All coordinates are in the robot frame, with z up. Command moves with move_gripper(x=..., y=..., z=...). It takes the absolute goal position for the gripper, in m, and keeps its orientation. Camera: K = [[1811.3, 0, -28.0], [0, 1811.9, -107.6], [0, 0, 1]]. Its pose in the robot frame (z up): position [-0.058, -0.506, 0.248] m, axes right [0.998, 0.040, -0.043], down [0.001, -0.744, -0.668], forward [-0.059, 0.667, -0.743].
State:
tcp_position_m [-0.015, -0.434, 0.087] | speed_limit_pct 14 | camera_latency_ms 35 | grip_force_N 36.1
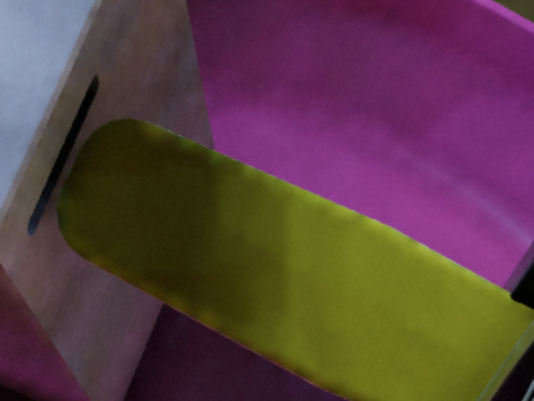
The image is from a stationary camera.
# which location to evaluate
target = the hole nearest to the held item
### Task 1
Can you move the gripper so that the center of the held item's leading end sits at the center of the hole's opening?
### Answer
move_gripper(x=-0.016, y=-0.434, z=0.089)
